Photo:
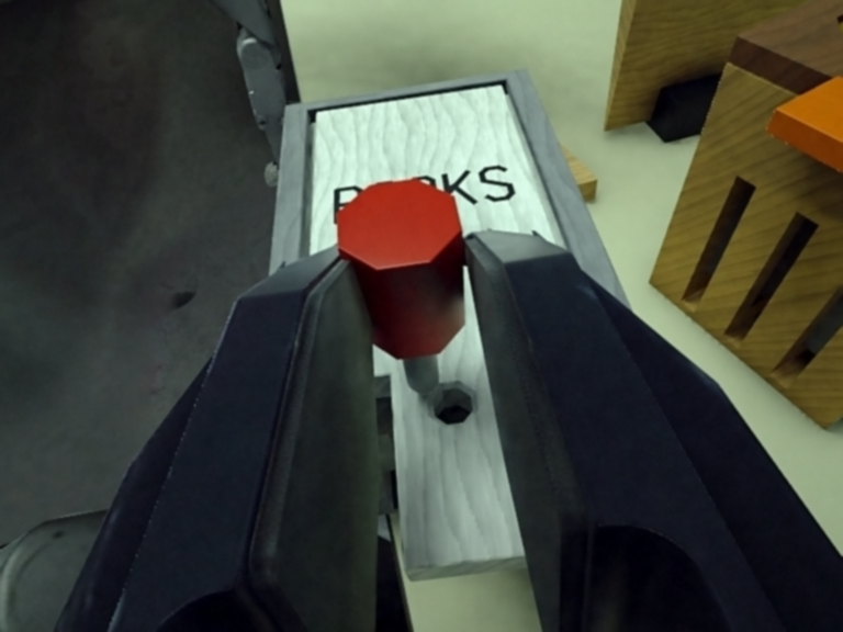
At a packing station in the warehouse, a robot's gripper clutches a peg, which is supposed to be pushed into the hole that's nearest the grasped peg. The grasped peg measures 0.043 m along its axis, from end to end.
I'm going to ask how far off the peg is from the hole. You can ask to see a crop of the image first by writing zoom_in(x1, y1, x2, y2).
zoom_in(310, 260, 490, 440)
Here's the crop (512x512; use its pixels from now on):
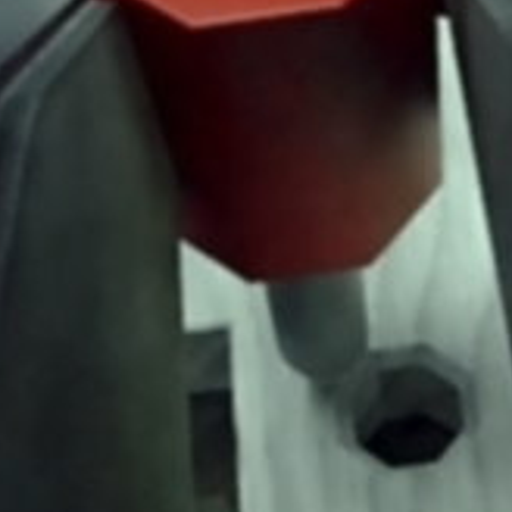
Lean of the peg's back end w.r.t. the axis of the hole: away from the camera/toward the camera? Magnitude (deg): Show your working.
Bottom at (327, 365)
30 mm back along its center line: (281, 77)
If it were straight, that would be at (268, 68)
The difference has a component of 11.1 px toward the camera
At about 15.19 px/mm, that's 11.1 / 15.19 = 0.7 mm
Its back end leans asin(0.7 / 30) = 1° that way, so its bottom points away from the camera
=> Toward, 1 deg
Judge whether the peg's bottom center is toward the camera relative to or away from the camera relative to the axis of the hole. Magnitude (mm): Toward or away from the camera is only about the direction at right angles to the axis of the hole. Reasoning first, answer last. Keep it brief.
Bottom at (327, 365), hole at (405, 407)
Gap along the axis ≈ 0.3 mm
Pushed straight in, it lands at (327, 367)
Its miss has a component of 52.0 px away from the camera
Scale that way ≈ 13.66 px/mm
Offset = 52.0 / 13.66 = 3.8 mm
=> Away, 3.8 mm
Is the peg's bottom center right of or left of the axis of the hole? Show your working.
Bottom at (327, 365), hole at (405, 407)
Gap along the axis ≈ 0.3 mm
Pushed straight in, it lands at (327, 367)
Its miss has a component of 70.2 px left
Scale that way ≈ 15.42 px/mm
Offset = 70.2 / 15.42 = 4.6 mm
=> Left
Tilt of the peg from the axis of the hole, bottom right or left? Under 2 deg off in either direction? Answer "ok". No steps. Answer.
ok
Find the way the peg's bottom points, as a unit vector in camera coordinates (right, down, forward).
[0.08, 0.59, 0.81]
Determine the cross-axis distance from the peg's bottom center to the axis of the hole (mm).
5.9 mm
